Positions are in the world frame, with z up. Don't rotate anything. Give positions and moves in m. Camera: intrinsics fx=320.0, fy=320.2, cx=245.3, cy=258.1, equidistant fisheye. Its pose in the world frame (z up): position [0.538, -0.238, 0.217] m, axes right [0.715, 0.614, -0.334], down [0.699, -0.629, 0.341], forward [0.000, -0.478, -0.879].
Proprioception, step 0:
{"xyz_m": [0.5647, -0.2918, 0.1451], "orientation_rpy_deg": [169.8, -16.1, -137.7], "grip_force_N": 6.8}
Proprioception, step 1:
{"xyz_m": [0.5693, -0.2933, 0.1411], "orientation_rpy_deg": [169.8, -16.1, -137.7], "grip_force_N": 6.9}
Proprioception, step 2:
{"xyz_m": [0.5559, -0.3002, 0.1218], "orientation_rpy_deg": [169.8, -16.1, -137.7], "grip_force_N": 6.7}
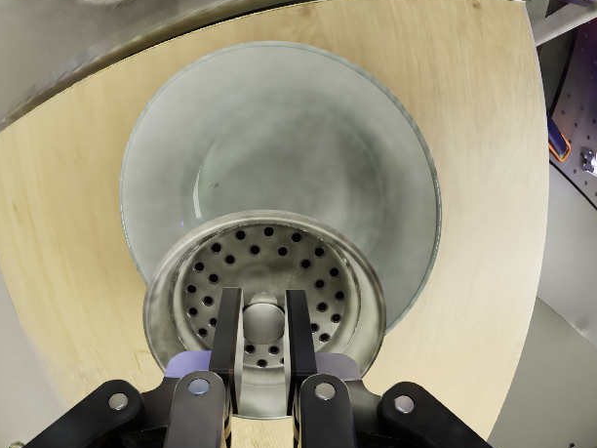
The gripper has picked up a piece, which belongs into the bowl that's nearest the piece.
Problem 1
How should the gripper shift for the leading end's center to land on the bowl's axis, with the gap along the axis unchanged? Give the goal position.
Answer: [0.5303, -0.2954, 0.1218]
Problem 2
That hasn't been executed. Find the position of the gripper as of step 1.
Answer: [0.5693, -0.2933, 0.1411]
